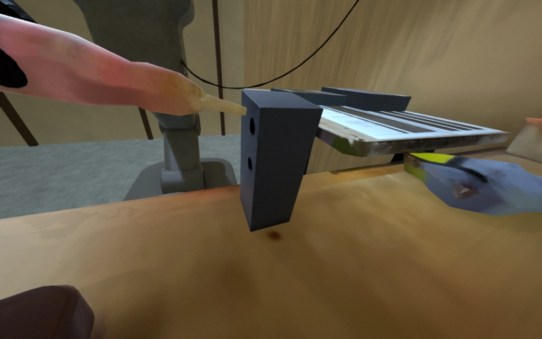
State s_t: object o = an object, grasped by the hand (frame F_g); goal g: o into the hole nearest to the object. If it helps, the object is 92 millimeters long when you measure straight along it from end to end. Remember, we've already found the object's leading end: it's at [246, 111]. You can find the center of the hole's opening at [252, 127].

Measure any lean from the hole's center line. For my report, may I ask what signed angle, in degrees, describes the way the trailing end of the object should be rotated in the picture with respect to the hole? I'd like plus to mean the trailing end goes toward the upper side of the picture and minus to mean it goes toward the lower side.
-12°
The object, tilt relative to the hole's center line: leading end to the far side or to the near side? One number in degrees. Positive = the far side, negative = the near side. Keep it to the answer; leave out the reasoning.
-11
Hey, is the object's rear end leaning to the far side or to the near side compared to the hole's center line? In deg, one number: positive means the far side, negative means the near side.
11
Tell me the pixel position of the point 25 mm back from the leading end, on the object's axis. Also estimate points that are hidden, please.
[186, 98]
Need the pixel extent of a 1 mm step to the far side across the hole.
0.6
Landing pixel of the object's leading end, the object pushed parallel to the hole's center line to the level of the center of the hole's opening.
[252, 111]
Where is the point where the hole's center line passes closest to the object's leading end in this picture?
[246, 127]
